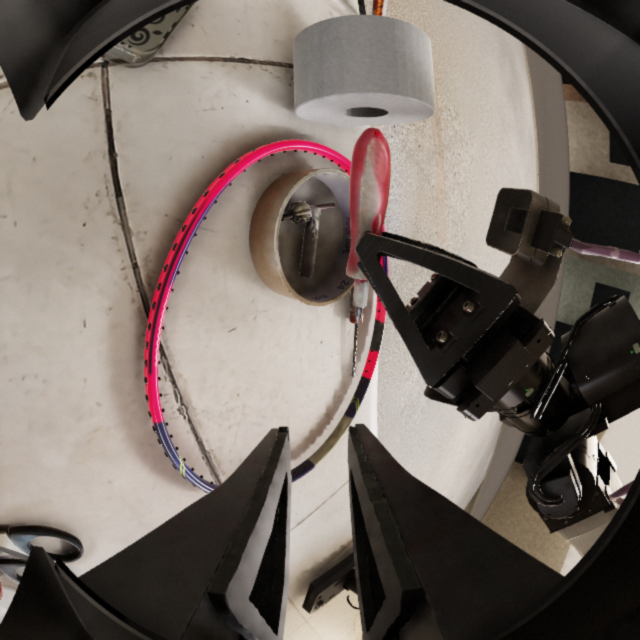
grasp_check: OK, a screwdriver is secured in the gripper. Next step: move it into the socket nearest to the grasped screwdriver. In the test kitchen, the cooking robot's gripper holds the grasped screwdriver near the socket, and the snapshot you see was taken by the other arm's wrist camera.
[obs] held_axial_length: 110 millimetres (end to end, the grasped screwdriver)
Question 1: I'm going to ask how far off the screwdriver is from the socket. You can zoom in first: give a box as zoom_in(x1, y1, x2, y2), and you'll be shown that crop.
zoom_in(260, 40, 500, 280)
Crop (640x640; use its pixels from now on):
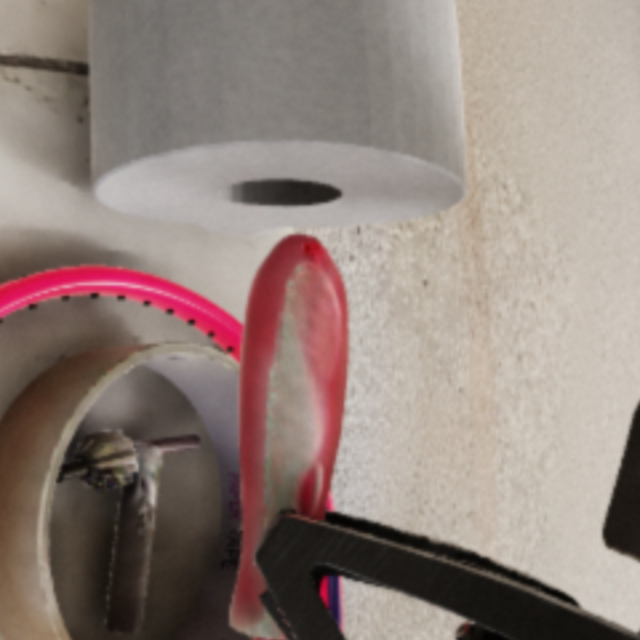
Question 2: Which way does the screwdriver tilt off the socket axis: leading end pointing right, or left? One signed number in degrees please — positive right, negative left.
+4
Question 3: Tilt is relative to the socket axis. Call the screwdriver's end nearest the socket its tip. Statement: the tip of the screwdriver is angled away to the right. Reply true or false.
true
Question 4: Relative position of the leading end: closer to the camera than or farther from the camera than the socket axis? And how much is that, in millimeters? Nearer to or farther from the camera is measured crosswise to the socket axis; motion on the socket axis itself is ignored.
Can't tell exactly from this view: probably between 21.0 mm closer and 10.0 mm closer. A closer look or another angle would help.
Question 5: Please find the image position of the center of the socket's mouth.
[279, 193]
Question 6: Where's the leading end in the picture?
[301, 235]
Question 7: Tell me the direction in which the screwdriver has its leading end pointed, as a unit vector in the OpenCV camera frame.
[0.05, -0.92, -0.39]
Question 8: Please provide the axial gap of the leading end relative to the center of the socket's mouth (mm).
12.3 mm
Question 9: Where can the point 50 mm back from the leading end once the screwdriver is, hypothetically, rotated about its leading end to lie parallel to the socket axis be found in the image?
[303, 488]
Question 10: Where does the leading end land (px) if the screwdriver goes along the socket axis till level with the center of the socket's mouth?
[299, 176]
